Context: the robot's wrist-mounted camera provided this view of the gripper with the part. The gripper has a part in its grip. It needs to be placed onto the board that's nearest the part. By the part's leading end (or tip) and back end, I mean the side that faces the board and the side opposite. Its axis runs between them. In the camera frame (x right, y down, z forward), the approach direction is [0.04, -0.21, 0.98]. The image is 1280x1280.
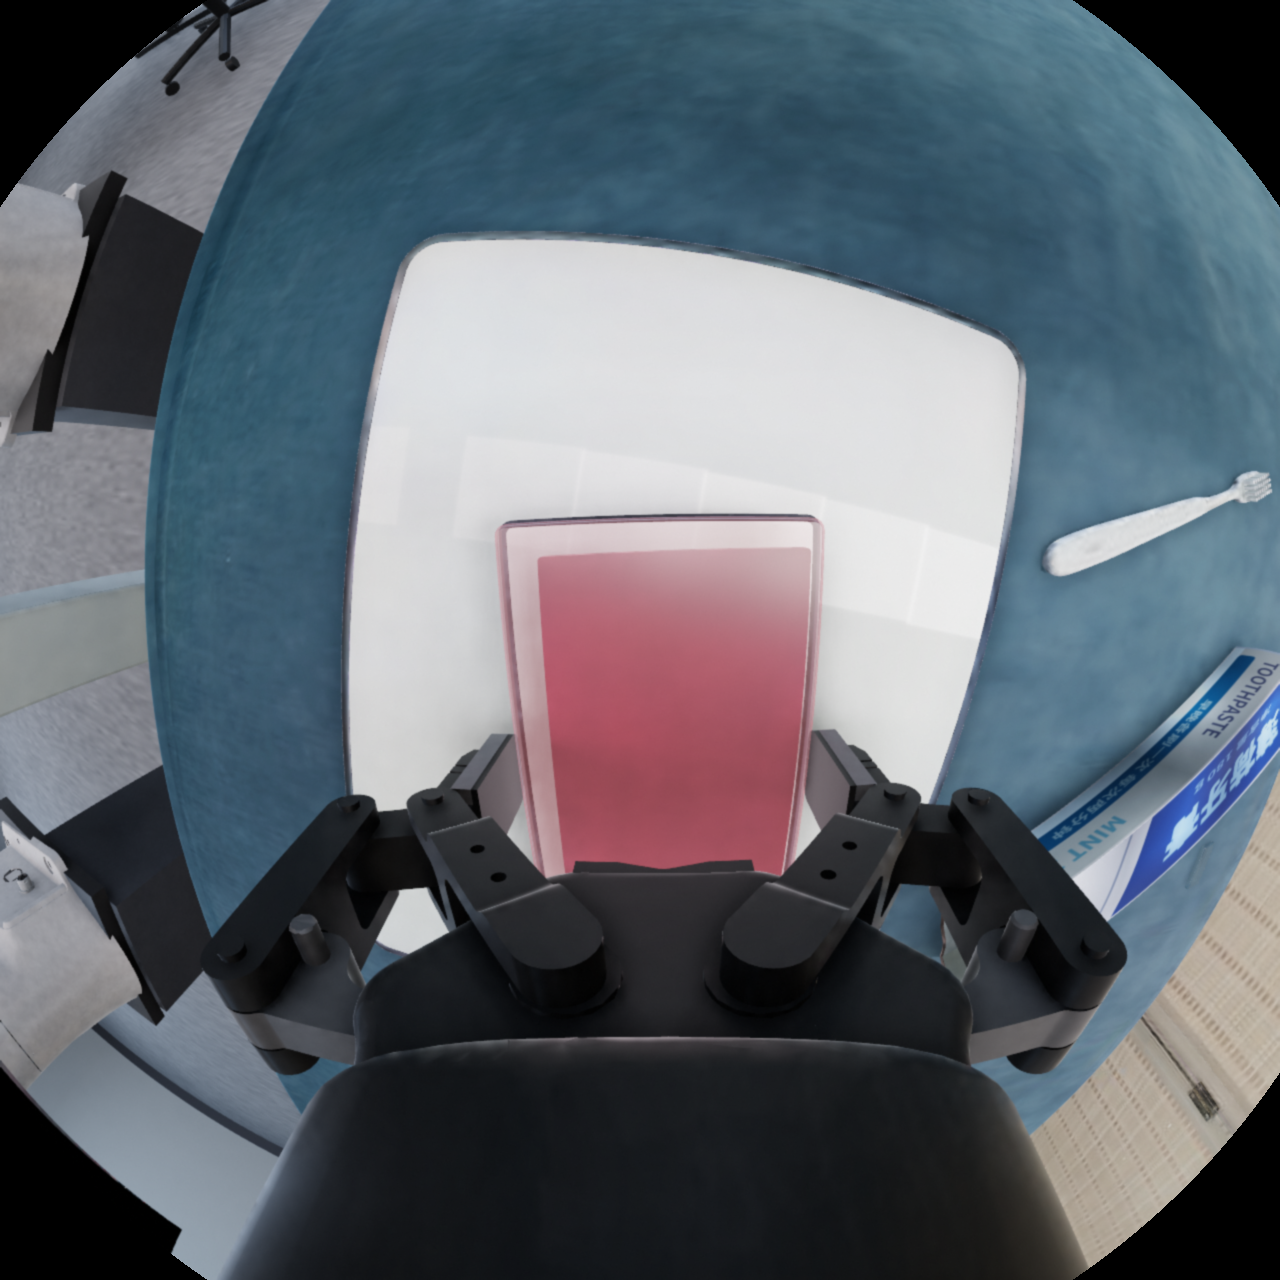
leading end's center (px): (663, 756)
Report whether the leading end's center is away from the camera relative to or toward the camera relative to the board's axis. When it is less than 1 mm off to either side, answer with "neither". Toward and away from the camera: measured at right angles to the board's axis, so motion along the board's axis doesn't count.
away
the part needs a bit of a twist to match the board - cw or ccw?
cw
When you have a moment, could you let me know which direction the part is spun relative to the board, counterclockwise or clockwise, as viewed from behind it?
Counterclockwise
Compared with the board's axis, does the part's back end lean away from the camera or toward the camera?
away
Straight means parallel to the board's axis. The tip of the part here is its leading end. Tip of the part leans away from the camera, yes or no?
No
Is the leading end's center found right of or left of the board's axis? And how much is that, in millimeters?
right, 2.6 mm
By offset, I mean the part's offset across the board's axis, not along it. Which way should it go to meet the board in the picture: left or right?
Left
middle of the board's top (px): (655, 698)
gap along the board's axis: 16.3 mm
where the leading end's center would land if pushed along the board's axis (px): (663, 735)
